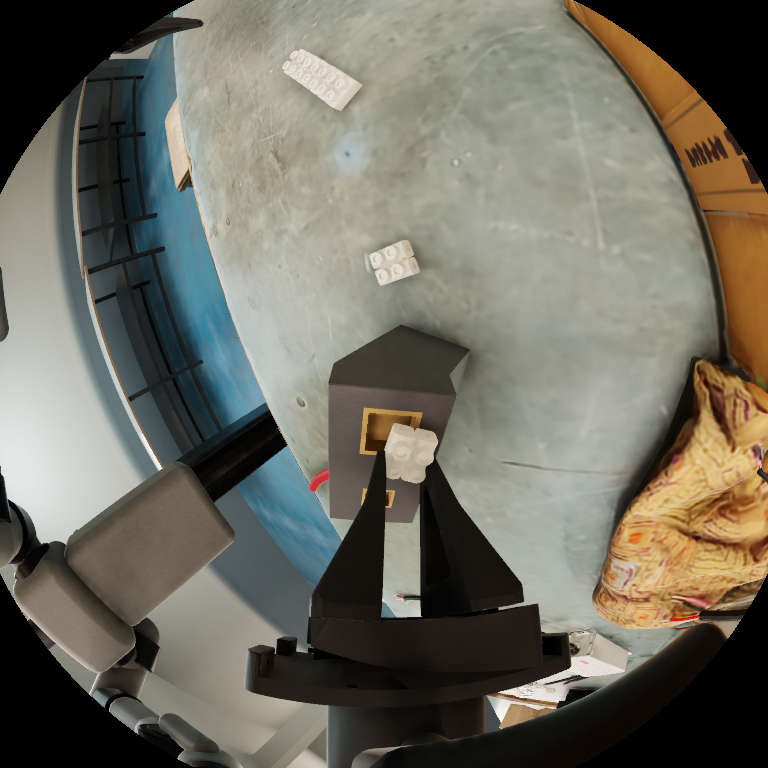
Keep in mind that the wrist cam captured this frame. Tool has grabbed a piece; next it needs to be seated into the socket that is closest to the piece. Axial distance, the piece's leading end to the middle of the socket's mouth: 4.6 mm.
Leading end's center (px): [406, 447]
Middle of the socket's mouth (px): [389, 434]
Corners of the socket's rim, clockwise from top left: [368, 412], [416, 416], [407, 453], [364, 450]
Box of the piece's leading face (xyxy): [378, 422, 434, 470]
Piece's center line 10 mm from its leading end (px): [408, 459]
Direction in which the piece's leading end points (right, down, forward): [-0.04, -0.36, 0.93]
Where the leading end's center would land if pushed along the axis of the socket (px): [405, 441]
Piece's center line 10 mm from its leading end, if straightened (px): [407, 463]

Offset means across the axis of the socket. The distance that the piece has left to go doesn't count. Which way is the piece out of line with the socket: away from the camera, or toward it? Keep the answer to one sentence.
It is out of line away from the camera.

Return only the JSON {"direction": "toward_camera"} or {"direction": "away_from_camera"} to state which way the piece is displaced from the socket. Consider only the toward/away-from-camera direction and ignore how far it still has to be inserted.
{"direction": "away_from_camera"}

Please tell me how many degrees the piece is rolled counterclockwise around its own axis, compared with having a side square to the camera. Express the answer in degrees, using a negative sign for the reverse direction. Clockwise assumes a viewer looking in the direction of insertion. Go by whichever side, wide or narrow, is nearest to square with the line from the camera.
-27

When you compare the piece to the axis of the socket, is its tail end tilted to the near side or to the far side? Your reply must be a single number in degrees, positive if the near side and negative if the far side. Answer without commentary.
12

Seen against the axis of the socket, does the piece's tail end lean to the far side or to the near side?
Near side

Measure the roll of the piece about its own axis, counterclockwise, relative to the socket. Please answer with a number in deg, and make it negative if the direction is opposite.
-10

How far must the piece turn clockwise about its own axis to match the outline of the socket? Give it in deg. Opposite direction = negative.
-10

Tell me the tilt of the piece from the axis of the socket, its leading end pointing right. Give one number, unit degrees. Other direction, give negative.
-2
